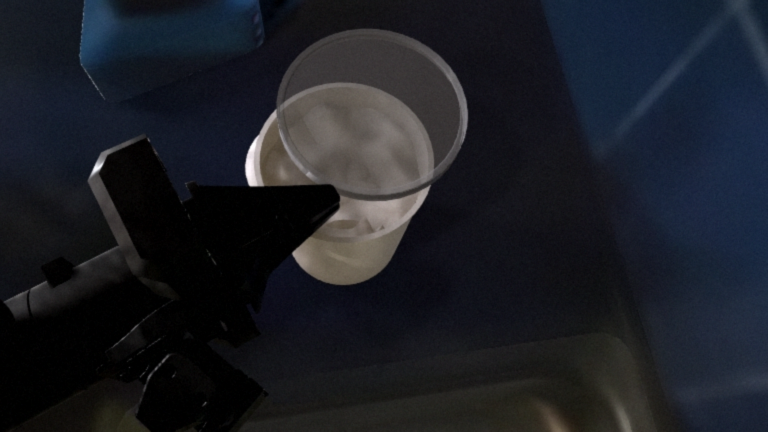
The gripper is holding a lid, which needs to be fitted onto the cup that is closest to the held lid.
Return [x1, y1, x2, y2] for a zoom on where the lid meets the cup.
[150, 0, 550, 400]
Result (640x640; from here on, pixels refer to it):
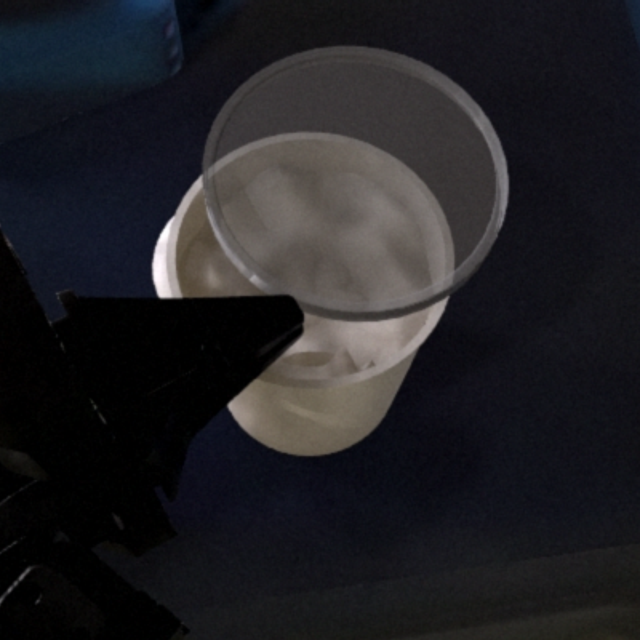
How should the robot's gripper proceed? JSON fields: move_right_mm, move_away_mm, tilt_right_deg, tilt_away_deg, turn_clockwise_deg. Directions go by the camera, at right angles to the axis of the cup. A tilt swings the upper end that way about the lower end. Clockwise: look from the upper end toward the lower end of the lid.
{"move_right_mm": -15.2, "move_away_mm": -22.5, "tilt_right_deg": -1, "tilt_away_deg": 1, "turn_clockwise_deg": 0}
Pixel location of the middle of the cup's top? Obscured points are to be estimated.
(312, 252)
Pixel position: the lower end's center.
(355, 183)
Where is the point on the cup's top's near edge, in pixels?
(302, 389)
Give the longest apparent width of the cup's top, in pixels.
290
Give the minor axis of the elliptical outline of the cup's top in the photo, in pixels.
256
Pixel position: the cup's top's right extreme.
(455, 262)
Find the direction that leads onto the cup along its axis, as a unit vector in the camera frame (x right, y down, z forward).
[-0.07, 0.37, 0.93]
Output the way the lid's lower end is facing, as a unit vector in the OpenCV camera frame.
[-0.09, 0.36, 0.93]
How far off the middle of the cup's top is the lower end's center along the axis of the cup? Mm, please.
16.5 mm
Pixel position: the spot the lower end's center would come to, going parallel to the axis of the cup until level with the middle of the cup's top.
(353, 205)
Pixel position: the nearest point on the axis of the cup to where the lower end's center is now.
(312, 232)
